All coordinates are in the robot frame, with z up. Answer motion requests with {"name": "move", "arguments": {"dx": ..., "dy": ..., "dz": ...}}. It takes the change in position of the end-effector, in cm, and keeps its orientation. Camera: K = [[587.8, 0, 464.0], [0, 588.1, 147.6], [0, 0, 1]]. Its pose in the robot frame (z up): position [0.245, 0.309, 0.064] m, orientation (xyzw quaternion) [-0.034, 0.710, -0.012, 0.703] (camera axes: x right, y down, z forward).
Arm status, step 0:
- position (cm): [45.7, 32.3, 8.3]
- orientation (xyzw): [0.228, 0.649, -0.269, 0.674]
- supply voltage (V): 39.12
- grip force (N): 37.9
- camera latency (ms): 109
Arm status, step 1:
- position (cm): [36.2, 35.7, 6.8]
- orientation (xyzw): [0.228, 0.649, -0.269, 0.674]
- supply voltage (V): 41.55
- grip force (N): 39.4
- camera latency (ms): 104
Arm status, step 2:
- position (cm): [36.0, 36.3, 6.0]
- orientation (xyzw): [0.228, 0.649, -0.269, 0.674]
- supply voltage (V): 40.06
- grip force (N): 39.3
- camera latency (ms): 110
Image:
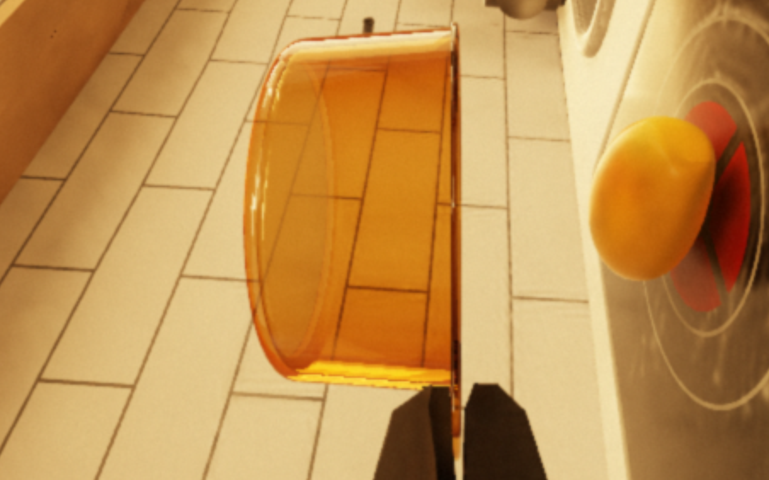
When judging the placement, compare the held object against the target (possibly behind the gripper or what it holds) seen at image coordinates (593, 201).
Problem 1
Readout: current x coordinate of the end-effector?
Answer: 36.0

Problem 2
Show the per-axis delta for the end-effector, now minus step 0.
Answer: [-9.7, 4.0, -2.3]

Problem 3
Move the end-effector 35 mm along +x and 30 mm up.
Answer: {"name": "move", "arguments": {"dx": 3.5, "dy": 0.0, "dz": 3.0}}
